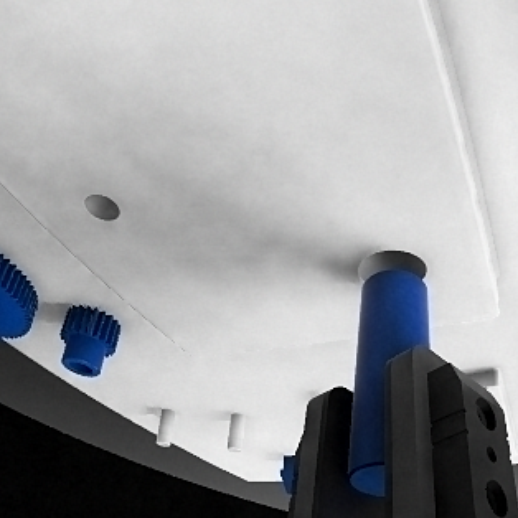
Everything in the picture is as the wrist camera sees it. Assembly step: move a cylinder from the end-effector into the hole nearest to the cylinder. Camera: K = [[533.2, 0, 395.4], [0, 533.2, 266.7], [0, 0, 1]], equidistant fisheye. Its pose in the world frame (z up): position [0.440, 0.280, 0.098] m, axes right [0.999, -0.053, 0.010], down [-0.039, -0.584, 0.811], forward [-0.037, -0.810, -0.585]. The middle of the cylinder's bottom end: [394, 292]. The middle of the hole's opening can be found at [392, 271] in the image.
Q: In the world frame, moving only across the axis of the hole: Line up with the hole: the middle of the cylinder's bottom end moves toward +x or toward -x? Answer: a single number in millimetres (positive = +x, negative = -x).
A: -0.5

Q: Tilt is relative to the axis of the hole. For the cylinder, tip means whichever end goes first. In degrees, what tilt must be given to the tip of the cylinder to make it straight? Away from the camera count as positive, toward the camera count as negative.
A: -11°

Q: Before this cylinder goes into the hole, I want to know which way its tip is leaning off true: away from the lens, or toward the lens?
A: Away from the lens
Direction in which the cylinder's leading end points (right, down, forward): [0.01, -0.68, 0.73]
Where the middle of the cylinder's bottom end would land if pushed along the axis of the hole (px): [394, 270]

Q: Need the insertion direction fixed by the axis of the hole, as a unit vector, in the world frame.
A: [0.00, 0.00, -1.00]

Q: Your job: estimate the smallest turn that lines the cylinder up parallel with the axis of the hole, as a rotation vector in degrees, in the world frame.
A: [11, 1, 0]
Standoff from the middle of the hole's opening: 6.4 mm

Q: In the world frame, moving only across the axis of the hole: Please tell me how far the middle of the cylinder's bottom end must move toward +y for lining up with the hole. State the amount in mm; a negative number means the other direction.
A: -0.2

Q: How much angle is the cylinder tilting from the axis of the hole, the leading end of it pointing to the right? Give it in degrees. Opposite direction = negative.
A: 1
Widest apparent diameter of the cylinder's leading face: 66 px
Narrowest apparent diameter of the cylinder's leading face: 46 px

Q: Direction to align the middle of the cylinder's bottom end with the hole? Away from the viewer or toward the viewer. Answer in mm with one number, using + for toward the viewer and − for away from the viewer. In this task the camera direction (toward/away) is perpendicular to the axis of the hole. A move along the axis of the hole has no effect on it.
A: -0.3

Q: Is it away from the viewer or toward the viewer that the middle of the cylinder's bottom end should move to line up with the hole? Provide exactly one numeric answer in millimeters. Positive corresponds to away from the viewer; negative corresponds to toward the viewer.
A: 0.3
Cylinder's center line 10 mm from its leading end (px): [394, 323]
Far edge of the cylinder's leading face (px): [394, 314]
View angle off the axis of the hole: 55 deg
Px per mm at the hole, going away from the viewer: 2.3
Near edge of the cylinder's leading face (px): [394, 268]
